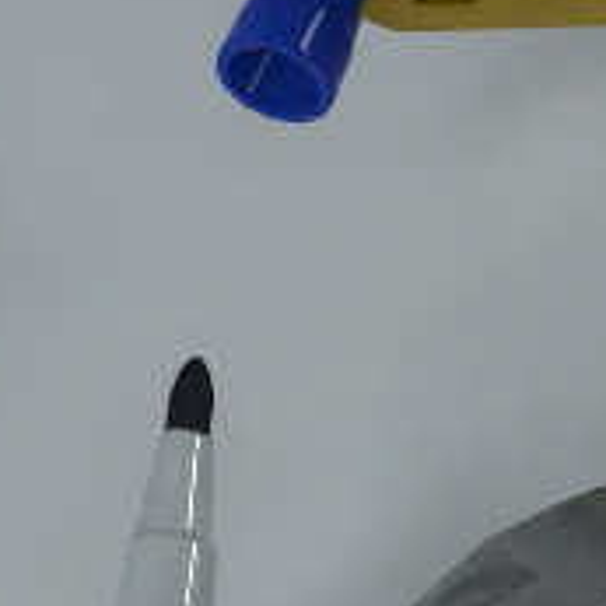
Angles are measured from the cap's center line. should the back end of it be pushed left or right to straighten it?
left
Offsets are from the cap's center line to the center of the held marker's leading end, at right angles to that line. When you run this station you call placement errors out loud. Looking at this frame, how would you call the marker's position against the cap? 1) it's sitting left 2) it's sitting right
2
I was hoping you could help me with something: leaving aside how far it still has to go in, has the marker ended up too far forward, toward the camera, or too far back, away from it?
forward
